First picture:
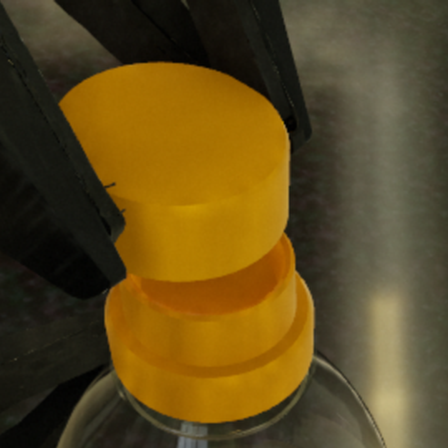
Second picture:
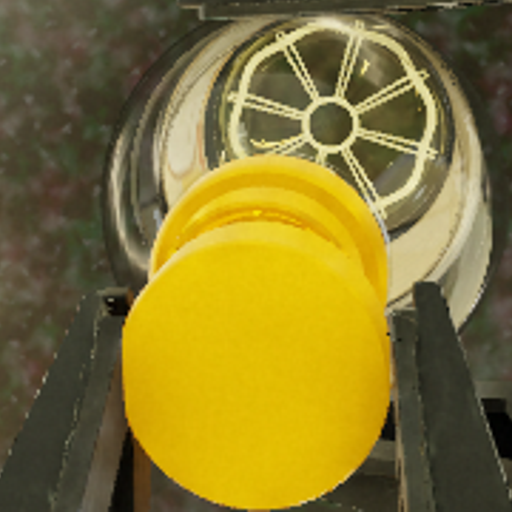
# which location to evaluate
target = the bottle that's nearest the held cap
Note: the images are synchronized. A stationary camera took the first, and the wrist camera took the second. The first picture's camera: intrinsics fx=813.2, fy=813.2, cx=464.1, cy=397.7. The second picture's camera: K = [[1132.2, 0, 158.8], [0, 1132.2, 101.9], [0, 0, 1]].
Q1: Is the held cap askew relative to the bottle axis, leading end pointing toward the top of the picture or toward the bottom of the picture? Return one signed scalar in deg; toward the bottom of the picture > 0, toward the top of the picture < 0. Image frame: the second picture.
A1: 1
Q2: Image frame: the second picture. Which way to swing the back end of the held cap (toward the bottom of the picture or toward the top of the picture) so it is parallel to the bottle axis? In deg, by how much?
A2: down, 1 degree
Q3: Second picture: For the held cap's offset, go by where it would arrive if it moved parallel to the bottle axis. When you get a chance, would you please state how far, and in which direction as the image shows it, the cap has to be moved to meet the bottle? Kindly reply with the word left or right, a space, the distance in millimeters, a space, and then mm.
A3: left 1 mm
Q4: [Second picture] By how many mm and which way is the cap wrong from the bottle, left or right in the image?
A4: 1 mm right
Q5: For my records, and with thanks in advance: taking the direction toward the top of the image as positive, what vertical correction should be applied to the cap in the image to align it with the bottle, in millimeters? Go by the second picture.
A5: +3 mm
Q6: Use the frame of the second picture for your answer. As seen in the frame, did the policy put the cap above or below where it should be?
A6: Below
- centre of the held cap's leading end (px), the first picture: (180, 204)
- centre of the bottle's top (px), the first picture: (207, 254)
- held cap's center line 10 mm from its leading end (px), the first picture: (174, 144)
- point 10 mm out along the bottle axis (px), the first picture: (203, 201)
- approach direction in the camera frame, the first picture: [-0.19, 0.58, 0.79]
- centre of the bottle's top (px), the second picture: (257, 302)
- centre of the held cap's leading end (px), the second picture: (261, 347)
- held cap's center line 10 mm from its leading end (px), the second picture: (252, 370)
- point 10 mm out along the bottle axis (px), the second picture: (249, 322)
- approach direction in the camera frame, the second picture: [0.18, -0.05, 0.98]
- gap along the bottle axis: 8 mm
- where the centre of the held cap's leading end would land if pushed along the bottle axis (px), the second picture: (267, 329)
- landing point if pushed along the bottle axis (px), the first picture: (185, 247)
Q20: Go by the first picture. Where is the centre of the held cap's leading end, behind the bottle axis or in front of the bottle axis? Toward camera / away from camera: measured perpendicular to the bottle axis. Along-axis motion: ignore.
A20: behind
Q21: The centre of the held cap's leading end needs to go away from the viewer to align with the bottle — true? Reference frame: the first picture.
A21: no
